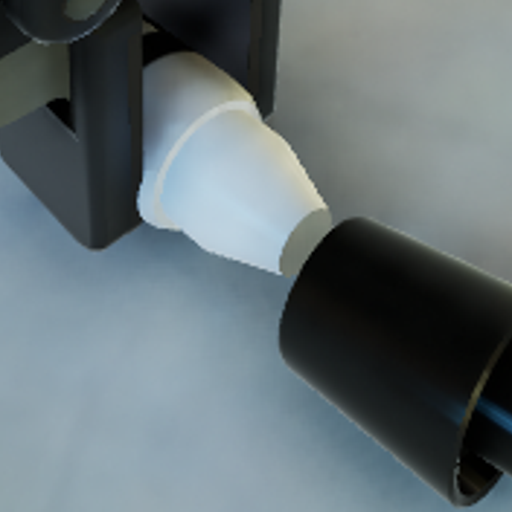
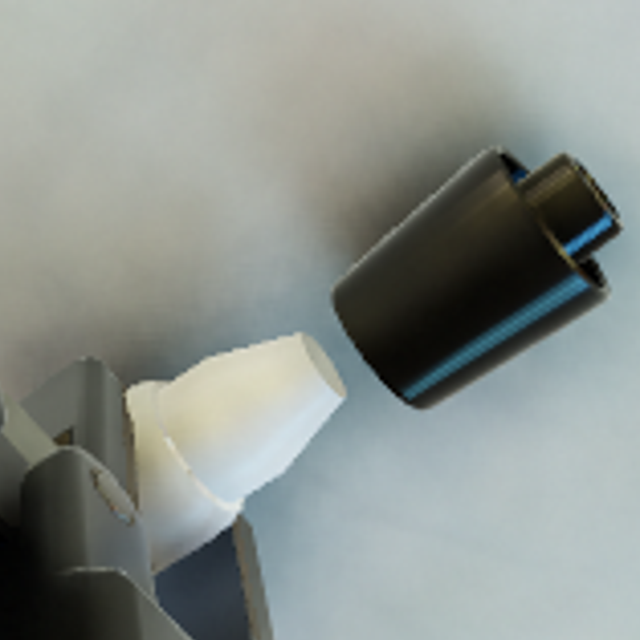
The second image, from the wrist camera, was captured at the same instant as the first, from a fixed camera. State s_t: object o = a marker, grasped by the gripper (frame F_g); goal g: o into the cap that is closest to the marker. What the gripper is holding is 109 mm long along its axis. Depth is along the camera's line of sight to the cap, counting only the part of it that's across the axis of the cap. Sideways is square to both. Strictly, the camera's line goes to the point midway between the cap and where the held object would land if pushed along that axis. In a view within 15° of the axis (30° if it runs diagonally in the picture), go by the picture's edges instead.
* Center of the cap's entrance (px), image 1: (328, 289)
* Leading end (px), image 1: (305, 242)
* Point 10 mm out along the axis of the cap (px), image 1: (259, 245)
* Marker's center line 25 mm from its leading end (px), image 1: (163, 127)
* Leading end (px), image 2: (323, 365)
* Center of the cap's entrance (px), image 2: (380, 348)
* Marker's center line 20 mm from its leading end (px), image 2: (169, 463)
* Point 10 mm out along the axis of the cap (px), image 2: (306, 402)
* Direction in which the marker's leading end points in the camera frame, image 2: [0.81, -0.51, -0.30]
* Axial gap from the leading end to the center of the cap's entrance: 5 mm
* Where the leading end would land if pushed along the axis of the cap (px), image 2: (364, 334)
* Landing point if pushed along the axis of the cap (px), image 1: (344, 266)
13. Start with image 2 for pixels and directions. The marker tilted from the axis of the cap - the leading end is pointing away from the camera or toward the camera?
Away
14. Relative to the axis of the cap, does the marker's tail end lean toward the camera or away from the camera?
Toward
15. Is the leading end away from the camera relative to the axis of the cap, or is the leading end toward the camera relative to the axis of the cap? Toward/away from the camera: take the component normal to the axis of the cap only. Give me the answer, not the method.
Toward
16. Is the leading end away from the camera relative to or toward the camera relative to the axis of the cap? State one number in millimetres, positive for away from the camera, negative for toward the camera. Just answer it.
-2
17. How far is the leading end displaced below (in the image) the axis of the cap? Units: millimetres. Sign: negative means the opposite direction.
-2
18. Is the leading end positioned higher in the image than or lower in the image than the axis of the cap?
Higher
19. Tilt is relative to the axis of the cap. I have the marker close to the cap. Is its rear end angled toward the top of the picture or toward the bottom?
Top
